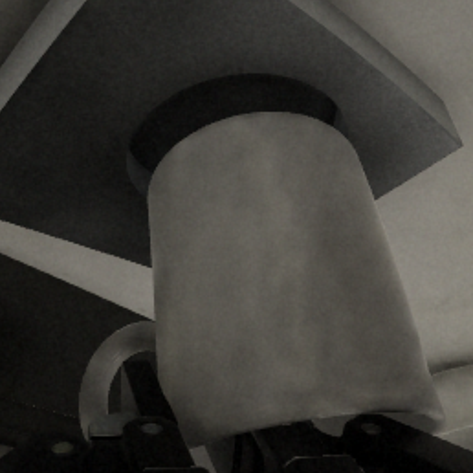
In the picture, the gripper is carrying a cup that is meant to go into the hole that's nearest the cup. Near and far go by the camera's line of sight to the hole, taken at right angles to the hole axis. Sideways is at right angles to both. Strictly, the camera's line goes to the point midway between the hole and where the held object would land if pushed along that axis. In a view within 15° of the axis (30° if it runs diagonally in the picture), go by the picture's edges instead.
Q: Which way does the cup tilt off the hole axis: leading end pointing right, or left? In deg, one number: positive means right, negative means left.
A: -1

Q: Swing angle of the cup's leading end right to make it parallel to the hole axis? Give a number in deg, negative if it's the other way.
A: 1

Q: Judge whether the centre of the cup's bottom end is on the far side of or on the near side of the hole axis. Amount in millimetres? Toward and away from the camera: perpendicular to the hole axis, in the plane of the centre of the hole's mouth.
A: far side, 2.3 mm

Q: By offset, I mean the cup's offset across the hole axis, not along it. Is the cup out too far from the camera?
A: Yes

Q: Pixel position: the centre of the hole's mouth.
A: [239, 156]

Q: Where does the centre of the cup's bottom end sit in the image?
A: [252, 177]

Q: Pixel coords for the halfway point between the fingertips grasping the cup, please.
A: [173, 392]

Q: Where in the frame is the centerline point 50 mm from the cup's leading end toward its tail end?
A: [284, 333]

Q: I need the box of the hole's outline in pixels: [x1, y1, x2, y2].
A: [126, 73, 347, 220]

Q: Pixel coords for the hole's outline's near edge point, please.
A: [219, 77]

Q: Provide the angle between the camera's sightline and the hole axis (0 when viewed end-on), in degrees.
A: 51°

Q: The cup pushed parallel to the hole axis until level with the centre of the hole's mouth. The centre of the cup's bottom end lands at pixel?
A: [248, 159]

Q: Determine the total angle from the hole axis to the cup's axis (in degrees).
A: 1°
